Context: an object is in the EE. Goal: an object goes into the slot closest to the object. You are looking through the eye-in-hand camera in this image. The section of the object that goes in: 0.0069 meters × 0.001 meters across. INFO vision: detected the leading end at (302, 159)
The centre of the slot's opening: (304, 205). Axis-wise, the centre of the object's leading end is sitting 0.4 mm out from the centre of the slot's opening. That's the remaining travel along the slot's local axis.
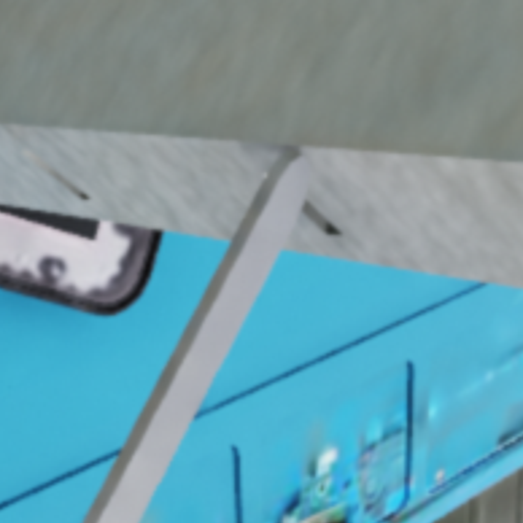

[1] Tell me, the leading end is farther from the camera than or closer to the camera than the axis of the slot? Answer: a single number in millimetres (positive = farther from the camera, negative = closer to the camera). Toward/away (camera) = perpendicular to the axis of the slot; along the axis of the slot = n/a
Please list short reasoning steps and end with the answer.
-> Leading end at (302, 159), slot at (304, 205)
Gap along the axis ≈ 0.4 mm
Pushed straight in, it lands at (305, 153)
Its miss has a component of 47.5 px closer to the camera
Scale that way ≈ 5.22 px/mm
Offset = 47.5 / 5.22 = 9.1 mm
=> -9.1

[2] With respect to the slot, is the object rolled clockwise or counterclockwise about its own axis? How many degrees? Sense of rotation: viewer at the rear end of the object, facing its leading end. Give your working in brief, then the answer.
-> Across its leading end, its midline runs from (295, 156) to (309, 162)
Matched to the slot, that would run from (297, 158) to (308, 159)
So it's rolled about 31° clockwise
=> Clockwise, 31°

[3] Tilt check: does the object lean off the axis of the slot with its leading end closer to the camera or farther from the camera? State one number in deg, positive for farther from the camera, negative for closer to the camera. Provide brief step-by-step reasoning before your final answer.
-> If it were straight, the object would be seen about 70° from end-on
It's seen about 70° from end-on
Its rear end leans 70 - 70 = 0°
=> 0

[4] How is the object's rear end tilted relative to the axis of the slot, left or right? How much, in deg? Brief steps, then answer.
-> Leading end at (302, 159)
20 mm back along its center line: (154, 440)
If it were straight, that would be at (157, 441)
The difference has a component of 2.5 px left
At about 16.41 px/mm, that's 2.5 / 16.41 = 0.2 mm
Its rear end leans asin(0.2 / 20) = 1° that way, so its leading end points right
=> Left, 1°

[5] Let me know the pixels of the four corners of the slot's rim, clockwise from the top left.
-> (262, 174), (281, 176), (344, 236), (325, 233)

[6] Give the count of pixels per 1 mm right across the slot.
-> 14.4

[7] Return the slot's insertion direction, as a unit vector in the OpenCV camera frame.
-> [0.46, -0.88, 0.11]

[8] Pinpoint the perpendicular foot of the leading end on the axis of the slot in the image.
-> (301, 211)
